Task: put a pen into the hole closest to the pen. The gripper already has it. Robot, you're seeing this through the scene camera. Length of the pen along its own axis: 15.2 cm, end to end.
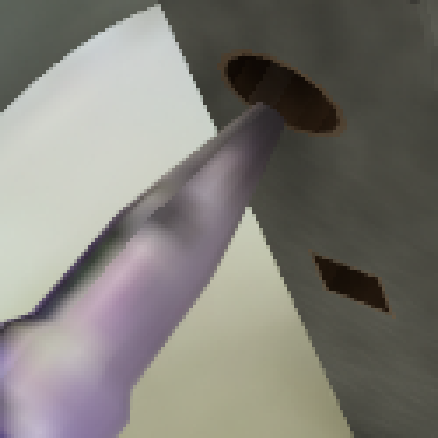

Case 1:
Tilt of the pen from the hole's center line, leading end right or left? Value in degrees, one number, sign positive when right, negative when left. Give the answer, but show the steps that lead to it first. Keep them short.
Leading end at [271, 113]
30 mm back along its center line: [34, 417]
If it were straight, that would be at [70, 436]
The difference has a component of 41.7 px left
At about 13.8 px/mm, that's 41.7 / 13.8 = 3.0 mm
Its back end leans asin(3.0 / 30) = 6° that way, so its leading end points right
Answer: 6
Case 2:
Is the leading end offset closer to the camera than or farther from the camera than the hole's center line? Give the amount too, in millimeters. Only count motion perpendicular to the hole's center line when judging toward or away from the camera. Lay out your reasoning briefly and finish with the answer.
Leading end at [271, 113], hole at [281, 96]
Gap along the axis ≈ 1.8 mm
Pushed straight in, it lands at [282, 95]
Its miss has a component of 1.0 px closer to the camera
Scale that way ≈ 5.52 px/mm
Offset = 1.0 / 5.52 = 0.2 mm
Answer: 0.2 mm closer
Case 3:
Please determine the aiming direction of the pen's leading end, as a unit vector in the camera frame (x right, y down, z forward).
[0.58, -0.77, 0.26]
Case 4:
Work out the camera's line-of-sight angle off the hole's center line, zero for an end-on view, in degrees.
65
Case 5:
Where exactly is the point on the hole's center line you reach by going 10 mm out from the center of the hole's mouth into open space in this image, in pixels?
[219, 197]
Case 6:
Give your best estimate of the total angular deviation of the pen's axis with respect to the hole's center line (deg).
7
